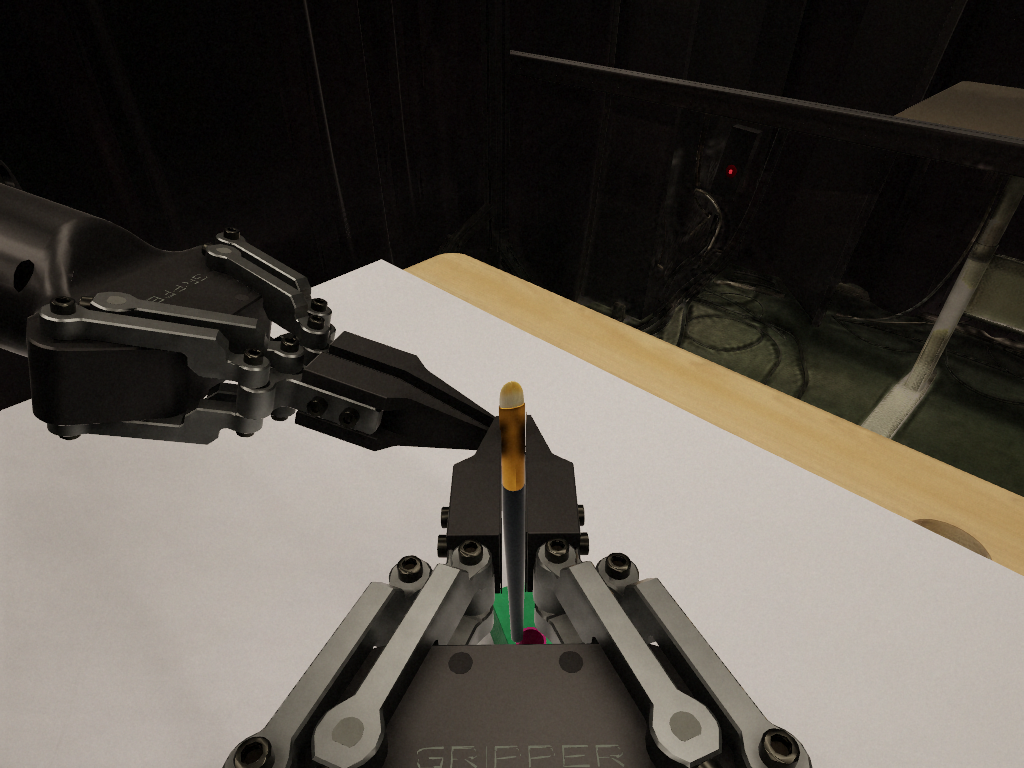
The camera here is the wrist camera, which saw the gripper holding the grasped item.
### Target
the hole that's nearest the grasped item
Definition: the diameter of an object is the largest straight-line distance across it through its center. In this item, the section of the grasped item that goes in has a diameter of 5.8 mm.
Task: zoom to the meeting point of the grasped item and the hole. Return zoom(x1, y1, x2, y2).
zoom(470, 570, 570, 670)
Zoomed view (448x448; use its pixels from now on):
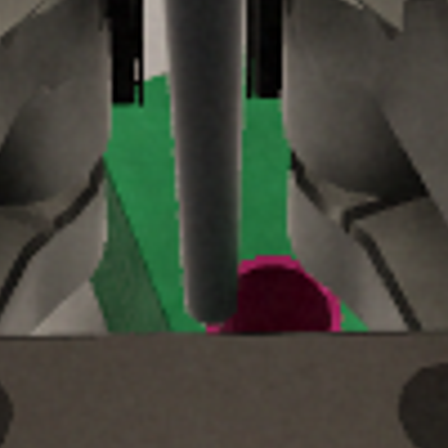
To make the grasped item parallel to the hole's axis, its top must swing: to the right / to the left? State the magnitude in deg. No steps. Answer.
0.6° right
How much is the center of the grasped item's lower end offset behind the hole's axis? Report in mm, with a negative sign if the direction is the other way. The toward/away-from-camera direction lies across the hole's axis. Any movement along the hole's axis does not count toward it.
-2.2
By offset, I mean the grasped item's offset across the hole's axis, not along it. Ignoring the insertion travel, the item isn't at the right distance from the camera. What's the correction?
Move it farther from the camera.
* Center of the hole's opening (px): (273, 317)
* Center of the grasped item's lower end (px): (211, 303)
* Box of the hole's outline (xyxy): [217, 265, 331, 371]
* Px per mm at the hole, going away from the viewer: 9.3
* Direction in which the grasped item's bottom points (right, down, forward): [0.02, 0.74, 0.67]
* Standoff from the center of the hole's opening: 5.9 mm
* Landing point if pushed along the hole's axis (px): (211, 336)
